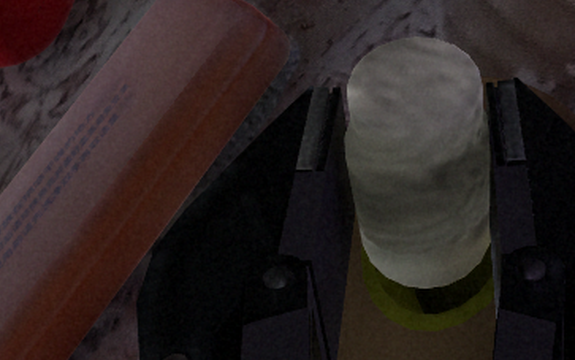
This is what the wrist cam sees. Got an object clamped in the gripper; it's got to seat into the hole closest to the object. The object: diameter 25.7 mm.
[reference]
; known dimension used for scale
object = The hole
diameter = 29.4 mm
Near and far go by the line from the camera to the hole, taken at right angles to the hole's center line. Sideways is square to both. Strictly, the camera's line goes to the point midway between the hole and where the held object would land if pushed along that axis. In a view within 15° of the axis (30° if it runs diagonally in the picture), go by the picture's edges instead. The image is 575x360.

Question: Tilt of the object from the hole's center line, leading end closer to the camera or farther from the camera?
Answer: farther

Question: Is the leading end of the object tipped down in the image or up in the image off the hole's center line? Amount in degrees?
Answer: down, 24 degrees

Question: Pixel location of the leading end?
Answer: (427, 231)

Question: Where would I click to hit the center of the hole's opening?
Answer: (437, 238)

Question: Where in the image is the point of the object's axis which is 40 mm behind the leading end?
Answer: (415, 95)

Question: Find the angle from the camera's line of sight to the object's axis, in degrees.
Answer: 32 degrees

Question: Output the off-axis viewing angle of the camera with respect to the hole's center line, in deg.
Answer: 32 degrees

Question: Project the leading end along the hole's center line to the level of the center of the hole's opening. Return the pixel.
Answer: (438, 239)
